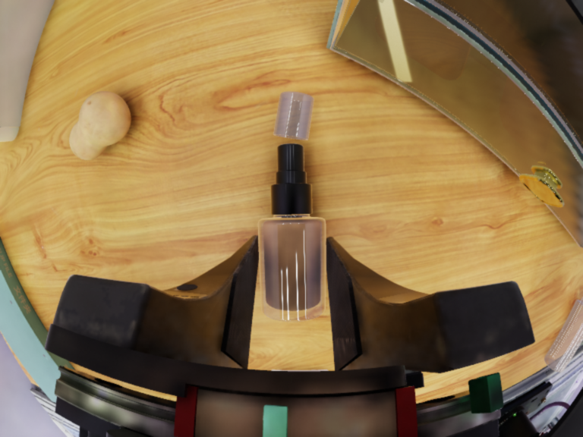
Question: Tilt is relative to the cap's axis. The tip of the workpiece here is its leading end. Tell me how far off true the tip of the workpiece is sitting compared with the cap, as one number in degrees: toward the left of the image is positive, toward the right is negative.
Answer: 9.4°

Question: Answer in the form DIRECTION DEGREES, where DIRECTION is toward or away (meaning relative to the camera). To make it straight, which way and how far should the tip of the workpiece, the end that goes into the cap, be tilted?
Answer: toward 11.8

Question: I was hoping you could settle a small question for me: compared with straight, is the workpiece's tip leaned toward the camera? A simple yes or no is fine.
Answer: No

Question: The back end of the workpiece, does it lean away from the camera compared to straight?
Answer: No
